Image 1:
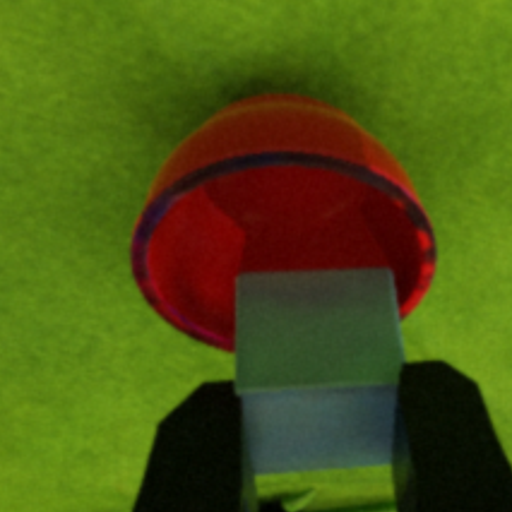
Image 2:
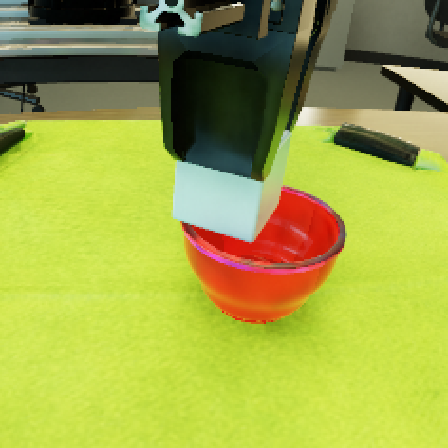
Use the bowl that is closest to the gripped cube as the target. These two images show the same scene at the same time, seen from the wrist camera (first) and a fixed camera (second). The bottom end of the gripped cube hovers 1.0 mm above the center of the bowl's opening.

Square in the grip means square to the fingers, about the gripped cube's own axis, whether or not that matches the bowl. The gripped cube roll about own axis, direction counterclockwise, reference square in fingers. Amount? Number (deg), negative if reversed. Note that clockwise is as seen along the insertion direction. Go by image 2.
-1
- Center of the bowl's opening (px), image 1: [289, 272]
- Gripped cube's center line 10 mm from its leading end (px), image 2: [231, 180]
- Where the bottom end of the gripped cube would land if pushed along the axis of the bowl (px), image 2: [227, 215]
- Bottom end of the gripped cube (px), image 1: [316, 315]
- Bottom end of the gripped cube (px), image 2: [227, 212]
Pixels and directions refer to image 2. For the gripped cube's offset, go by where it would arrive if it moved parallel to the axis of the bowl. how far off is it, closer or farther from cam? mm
closer, 1.1 mm
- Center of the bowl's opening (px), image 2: [264, 218]
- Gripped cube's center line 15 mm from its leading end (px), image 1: [321, 387]
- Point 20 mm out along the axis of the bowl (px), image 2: [274, 152]
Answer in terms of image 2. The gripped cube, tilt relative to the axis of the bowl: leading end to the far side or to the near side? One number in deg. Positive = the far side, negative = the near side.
0
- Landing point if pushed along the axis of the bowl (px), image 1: [316, 310]
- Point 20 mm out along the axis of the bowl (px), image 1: [294, 374]
